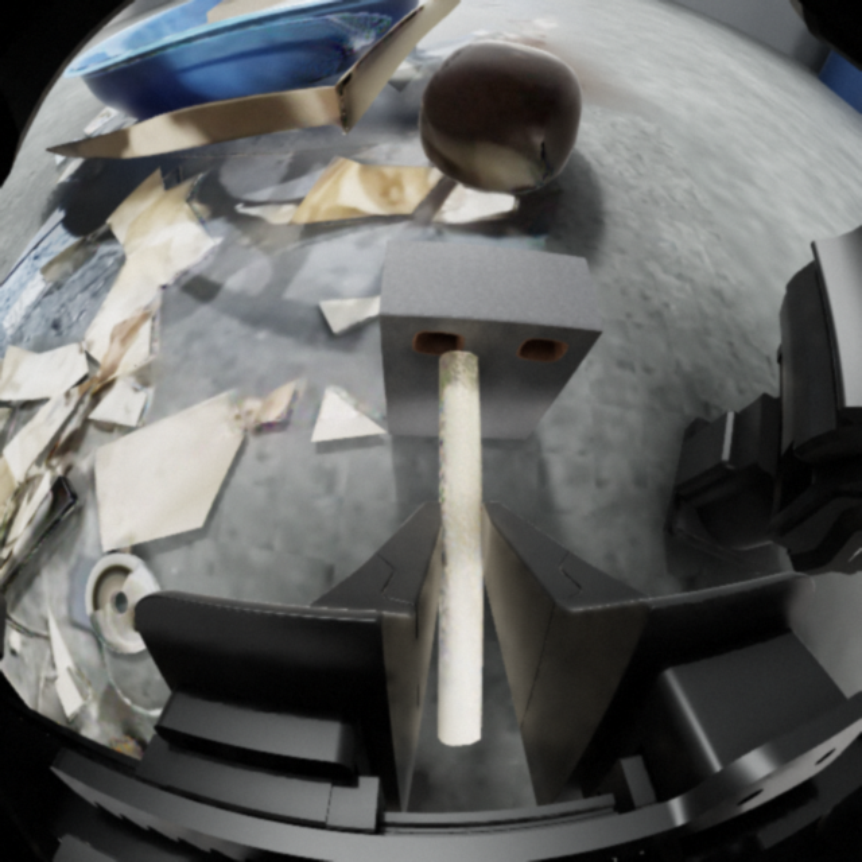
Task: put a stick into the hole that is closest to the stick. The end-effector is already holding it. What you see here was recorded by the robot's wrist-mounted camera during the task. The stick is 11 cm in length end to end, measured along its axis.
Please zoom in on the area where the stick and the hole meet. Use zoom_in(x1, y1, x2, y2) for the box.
zoom_in(370, 320, 580, 530)
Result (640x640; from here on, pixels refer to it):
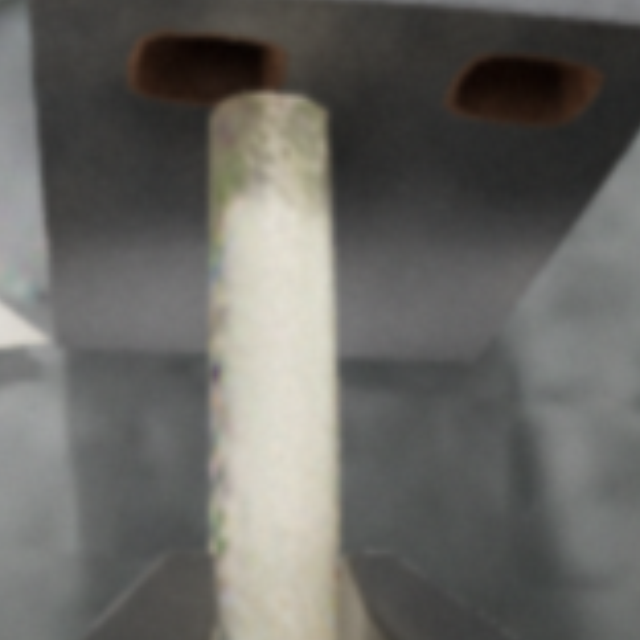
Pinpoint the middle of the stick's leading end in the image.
(267, 108)
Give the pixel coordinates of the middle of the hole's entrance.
(207, 70)
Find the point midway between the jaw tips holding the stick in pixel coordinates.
(264, 608)
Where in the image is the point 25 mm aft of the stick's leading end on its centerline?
(271, 356)
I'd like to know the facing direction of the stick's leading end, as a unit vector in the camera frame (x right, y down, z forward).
[0.00, -0.96, 0.28]
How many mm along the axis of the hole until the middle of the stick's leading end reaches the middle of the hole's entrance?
3 mm
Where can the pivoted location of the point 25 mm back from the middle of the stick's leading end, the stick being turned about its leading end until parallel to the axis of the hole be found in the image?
(270, 347)
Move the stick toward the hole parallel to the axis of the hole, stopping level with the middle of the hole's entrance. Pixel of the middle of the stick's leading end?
(266, 80)
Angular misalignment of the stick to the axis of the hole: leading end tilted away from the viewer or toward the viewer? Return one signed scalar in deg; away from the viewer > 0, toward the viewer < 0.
-6
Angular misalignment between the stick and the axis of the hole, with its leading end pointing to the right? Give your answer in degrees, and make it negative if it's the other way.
0
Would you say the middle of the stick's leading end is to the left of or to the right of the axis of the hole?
Right
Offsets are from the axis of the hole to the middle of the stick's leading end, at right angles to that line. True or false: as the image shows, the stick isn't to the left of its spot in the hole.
True
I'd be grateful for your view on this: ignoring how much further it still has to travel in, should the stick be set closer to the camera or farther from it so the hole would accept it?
closer
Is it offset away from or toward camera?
Away
